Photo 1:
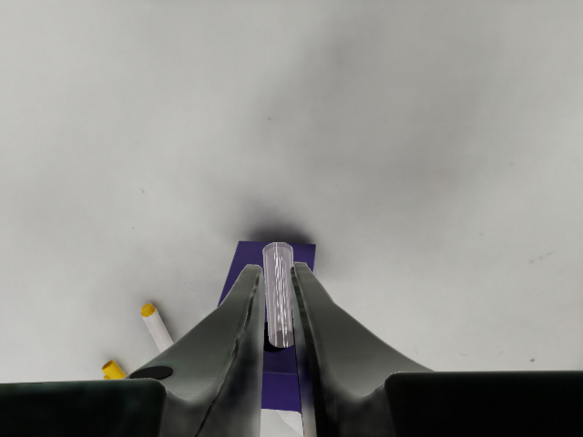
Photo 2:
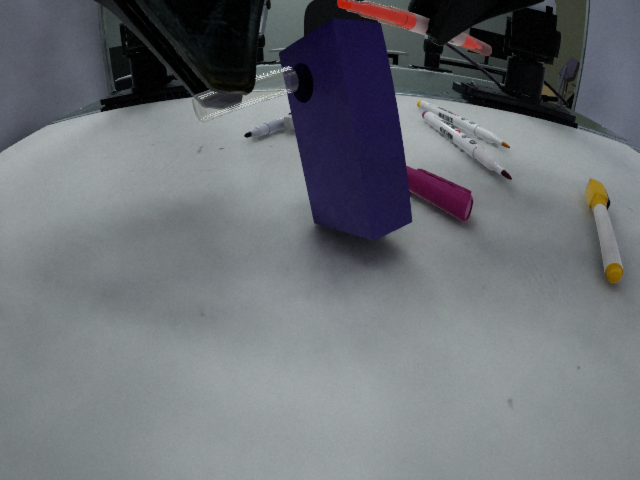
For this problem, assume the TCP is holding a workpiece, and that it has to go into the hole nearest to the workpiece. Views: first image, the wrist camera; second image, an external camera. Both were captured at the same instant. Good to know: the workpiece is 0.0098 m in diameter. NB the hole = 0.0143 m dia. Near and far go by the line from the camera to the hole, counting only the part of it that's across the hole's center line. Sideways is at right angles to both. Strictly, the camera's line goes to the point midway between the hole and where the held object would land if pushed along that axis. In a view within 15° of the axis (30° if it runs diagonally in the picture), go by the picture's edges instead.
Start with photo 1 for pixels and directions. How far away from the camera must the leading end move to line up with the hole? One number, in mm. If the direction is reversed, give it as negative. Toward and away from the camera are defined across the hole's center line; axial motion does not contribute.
3.0
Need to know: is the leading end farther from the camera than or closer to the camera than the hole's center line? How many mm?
Closer, 3.0 mm
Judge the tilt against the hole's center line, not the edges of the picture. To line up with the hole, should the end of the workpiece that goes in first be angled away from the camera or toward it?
away
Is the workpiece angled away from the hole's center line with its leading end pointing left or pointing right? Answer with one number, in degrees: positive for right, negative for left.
1
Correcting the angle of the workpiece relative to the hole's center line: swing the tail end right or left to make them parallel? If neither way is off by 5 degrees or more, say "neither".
neither
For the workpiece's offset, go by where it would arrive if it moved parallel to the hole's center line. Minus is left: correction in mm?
-3.3 mm
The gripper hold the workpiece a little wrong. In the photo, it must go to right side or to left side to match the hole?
Left side
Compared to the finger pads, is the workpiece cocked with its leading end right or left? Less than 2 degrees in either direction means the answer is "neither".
neither
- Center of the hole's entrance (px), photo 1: (273, 335)
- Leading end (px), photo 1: (283, 338)
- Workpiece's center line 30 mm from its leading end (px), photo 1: (278, 262)
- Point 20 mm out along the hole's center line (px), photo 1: (270, 293)
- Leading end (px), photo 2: (290, 79)
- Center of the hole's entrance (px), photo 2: (301, 82)
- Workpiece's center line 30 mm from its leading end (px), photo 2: (212, 104)
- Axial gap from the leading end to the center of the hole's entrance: 1.9 mm
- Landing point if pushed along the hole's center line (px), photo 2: (294, 78)
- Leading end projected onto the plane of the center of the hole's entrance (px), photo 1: (283, 341)
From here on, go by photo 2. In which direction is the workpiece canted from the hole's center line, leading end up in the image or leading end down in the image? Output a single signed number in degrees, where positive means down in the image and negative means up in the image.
-8
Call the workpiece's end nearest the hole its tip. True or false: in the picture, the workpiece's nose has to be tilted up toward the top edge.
False
